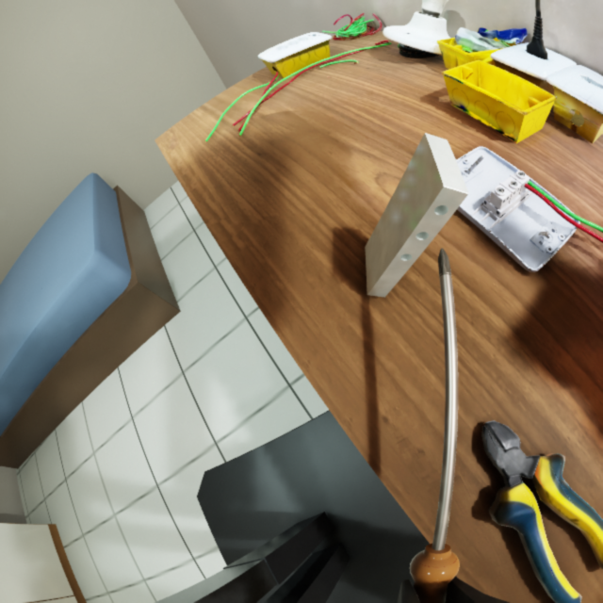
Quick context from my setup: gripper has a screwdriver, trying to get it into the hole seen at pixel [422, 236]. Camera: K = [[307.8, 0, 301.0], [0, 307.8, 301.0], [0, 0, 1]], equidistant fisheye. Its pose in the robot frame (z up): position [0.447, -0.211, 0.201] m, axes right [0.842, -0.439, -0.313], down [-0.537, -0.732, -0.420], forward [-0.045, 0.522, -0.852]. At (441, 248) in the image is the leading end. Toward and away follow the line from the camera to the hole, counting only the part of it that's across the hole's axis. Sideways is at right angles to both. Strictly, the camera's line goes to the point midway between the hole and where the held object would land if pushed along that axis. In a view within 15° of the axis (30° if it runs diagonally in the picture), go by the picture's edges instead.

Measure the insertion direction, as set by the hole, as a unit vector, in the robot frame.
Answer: [0.52, 0.85, 0.00]
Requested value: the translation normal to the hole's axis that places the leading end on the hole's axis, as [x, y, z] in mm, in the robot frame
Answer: [-7.3, 4.5, -2.0]
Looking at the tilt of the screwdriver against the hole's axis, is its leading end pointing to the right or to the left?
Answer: Right
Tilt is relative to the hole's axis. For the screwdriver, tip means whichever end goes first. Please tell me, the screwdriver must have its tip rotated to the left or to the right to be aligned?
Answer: To the left.
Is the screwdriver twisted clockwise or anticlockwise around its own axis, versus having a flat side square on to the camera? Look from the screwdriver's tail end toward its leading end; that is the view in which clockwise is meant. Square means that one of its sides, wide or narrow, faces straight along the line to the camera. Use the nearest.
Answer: Clockwise
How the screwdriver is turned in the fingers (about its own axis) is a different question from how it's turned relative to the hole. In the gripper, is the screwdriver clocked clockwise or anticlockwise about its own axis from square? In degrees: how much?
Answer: Unclear from this view: probably between 45.0° clockwise and 10.0° clockwise. I'd look again from closer, or from another side.
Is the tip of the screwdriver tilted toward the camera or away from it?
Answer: toward
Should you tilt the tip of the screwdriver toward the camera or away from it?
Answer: away
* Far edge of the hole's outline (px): (423, 239)
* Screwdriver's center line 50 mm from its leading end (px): (450, 350)
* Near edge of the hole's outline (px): (421, 232)
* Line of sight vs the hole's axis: 53.8°
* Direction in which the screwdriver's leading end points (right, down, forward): [0.05, -0.96, 0.29]
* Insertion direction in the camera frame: [0.06, -0.90, 0.42]
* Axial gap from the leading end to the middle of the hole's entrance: 10.2 mm
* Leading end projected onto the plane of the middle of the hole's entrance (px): (438, 232)
